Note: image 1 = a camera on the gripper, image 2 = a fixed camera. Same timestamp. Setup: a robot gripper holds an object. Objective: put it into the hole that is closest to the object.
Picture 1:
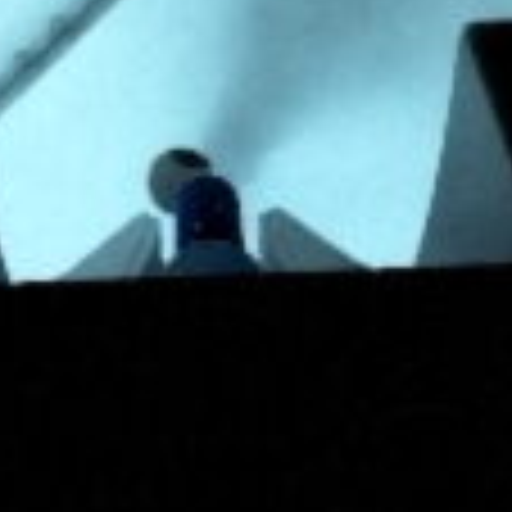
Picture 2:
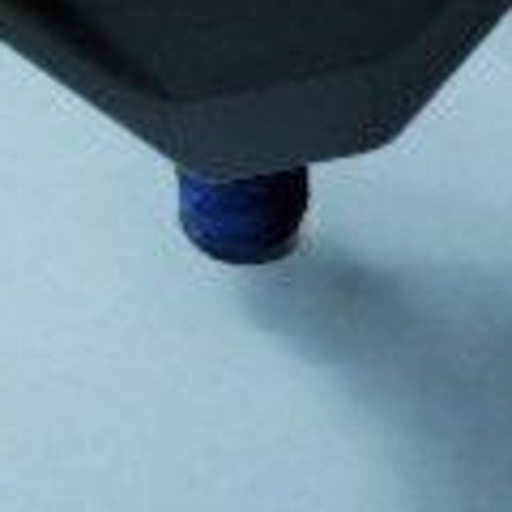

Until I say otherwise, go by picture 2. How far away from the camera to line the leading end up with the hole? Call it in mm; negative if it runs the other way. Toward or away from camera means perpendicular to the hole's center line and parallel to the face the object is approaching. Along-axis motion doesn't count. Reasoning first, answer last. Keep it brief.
Picture 2: leading end at (245, 198), hole at (248, 209)
Picture 1: leading end at (207, 205), hole at (181, 182)
Let g be the gap along the axis, d the offset away from picture 2's camera, and s the offset to the right in picture 2
s ≈ -0.2 mm
In picture 2 it looks 0.7 mm out along the axis: 0.6 g + 0.8 d = 0.7
In picture 1 it looks 3.9 mm across the axis (right is positive): -0.92 d - 0.39 s = 3.9
Solving: g = 6.7 mm, d = -4.2 mm
Answer: 4.2
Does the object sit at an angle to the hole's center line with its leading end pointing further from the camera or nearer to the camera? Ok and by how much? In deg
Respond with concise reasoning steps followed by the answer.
If it were straight, the object would be seen about 37° from end-on
It's seen about 30° from end-on
Its tail end leans 37 - 30 = 7° nearer to the camera, so its leading end points further from the camera
Answer: 7 deg further
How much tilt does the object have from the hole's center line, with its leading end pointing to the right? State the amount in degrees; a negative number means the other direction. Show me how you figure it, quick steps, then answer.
Leading end at (245, 198)
10 mm back along its center line: (237, 115)
If it were straight, that would be at (240, 98)
The difference has a component of 4.1 px to the left
At about 16.71 px/mm, that's 4.1 / 16.71 = 0.2 mm
Its tail end leans asin(0.2 / 10) = 1° that way, so its leading end points to the right
Answer: 1
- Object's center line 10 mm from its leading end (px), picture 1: (208, 246)
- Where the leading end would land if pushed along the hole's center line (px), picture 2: (247, 259)
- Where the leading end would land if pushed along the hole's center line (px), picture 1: (212, 181)
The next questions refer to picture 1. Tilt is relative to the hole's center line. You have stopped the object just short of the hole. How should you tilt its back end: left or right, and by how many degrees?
Left, 7°
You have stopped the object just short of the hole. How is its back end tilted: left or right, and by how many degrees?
Right, 7°
